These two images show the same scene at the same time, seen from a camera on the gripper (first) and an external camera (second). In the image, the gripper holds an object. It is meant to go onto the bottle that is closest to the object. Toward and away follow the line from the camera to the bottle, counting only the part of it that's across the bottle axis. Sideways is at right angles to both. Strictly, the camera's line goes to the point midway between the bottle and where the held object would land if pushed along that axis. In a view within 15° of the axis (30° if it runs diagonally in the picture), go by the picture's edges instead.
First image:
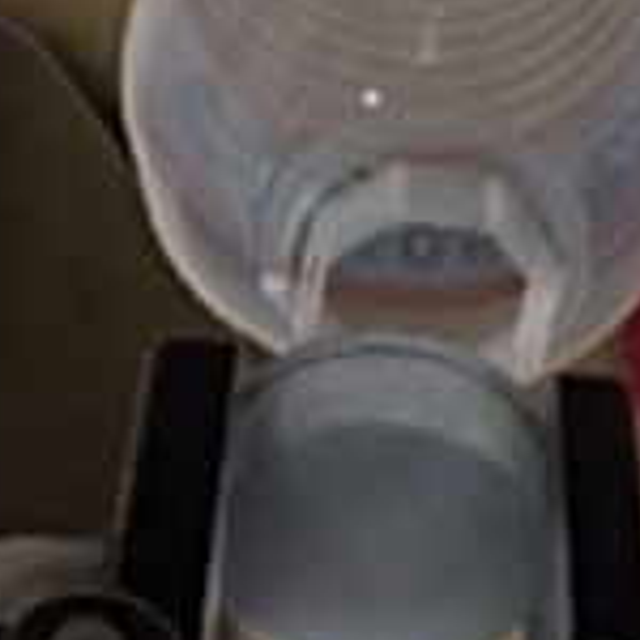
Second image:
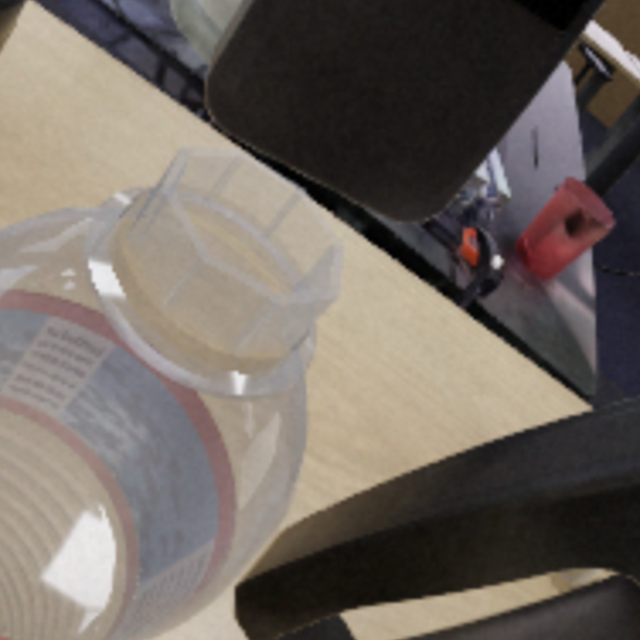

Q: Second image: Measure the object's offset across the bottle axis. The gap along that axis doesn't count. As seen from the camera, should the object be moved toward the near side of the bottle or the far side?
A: near

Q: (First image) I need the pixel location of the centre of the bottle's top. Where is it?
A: [425, 319]

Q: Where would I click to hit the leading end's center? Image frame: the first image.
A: [382, 472]

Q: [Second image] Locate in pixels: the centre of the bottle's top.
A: [259, 219]

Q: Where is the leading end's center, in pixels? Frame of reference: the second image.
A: [298, 62]

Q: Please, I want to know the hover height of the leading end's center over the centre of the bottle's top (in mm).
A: 16.4

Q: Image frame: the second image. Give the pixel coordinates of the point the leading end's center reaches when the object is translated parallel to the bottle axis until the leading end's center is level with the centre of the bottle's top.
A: [216, 179]

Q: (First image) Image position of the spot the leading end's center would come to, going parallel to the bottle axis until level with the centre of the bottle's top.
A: [384, 370]
